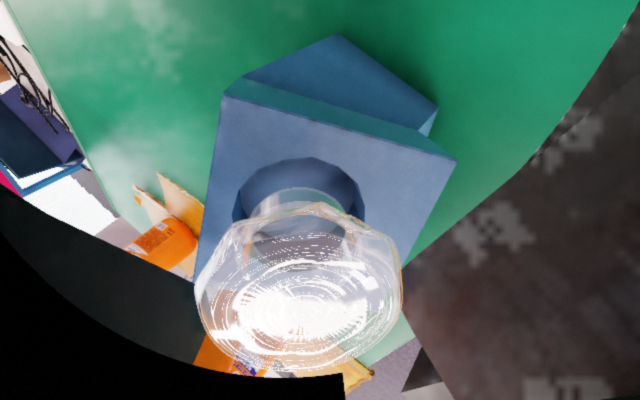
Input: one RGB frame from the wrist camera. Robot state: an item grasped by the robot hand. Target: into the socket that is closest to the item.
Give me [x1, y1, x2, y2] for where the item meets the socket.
[130, 80, 410, 360]
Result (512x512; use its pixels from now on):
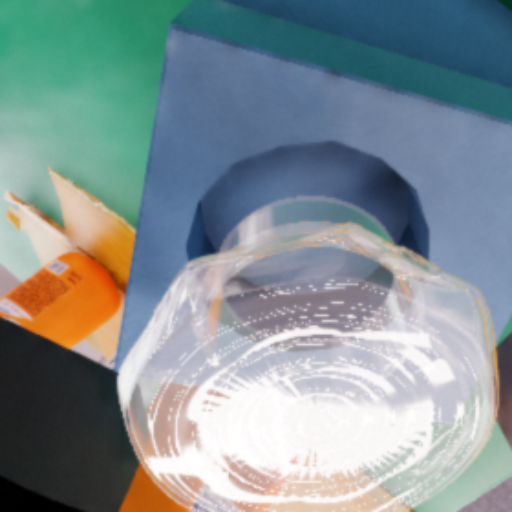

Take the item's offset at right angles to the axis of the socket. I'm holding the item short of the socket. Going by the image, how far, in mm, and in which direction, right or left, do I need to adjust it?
1 mm, right

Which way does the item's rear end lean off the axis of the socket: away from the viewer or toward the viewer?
Away

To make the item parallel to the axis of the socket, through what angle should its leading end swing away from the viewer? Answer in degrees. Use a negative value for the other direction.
+3
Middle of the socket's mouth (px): (311, 257)
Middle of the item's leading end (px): (308, 276)
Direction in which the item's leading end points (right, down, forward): [-0.10, -0.51, 0.85]
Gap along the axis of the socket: 8 mm
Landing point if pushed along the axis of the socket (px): (307, 257)
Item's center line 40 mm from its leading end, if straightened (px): (318, 411)
